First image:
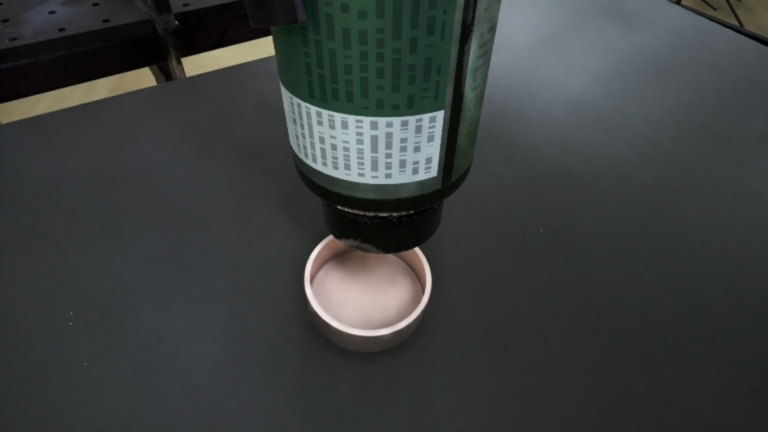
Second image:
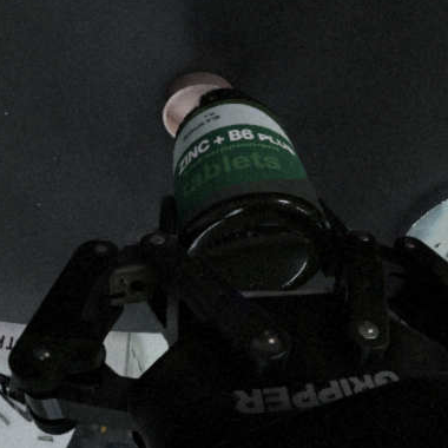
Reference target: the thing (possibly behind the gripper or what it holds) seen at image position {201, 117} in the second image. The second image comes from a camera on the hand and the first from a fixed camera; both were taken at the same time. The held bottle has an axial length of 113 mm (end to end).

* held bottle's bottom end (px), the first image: (382, 211)
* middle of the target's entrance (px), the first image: (368, 275)
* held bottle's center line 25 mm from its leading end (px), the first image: (382, 160)
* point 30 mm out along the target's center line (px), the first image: (372, 231)
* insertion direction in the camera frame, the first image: [-0.08, 0.63, 0.77]
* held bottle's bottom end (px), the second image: (224, 122)
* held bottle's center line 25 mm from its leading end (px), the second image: (229, 143)
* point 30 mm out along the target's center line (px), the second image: (203, 145)
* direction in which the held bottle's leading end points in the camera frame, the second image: [0.02, -0.65, 0.76]
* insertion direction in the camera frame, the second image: [0.04, -0.76, 0.65]
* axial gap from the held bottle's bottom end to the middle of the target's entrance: 21.4 mm
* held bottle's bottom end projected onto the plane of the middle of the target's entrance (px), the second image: (221, 103)
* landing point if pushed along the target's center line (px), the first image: (379, 242)
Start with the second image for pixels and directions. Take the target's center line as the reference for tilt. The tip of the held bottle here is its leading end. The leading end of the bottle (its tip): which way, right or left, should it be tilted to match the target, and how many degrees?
Right, 2°
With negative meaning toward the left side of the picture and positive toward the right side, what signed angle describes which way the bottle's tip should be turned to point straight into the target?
+2°
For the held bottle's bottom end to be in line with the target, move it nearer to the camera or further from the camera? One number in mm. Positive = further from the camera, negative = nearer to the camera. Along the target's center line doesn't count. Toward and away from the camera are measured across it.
10.2
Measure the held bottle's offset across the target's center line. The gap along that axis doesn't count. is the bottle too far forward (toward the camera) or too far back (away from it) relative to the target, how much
too far forward, 10.2 mm
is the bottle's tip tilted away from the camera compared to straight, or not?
yes
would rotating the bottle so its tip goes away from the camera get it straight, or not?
no
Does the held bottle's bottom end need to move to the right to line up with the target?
no
